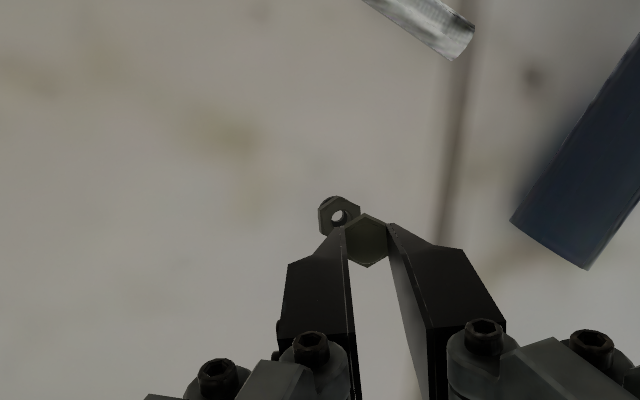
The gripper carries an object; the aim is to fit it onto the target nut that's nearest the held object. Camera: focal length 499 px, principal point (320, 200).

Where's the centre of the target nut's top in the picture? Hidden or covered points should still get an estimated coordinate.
(341, 220)

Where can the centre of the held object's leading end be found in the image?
(365, 237)

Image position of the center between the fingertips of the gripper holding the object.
(364, 232)

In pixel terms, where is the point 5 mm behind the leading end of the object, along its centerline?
(366, 244)

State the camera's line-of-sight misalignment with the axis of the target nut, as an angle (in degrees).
15.0°

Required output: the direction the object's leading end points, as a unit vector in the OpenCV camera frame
[0.00, -0.30, 0.96]

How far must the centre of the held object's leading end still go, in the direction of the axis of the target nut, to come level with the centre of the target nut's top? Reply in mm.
Can't tell exactly from nearly end-on: roughly 21 to 39 mm. A look from the side would help.

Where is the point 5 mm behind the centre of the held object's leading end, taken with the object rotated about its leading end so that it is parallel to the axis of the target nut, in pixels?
(369, 240)

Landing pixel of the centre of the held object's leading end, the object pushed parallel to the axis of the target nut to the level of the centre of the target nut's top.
(341, 221)

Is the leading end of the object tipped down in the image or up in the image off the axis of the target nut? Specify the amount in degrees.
up, 11.0°

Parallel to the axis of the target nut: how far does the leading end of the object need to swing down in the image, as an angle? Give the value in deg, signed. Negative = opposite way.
11.0

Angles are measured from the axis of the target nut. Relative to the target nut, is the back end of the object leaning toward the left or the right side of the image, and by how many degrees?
Toward the left side, 9.9 degrees

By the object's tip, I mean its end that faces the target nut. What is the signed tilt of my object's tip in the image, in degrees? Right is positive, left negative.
9.9°

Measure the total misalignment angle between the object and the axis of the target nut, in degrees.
14.9°
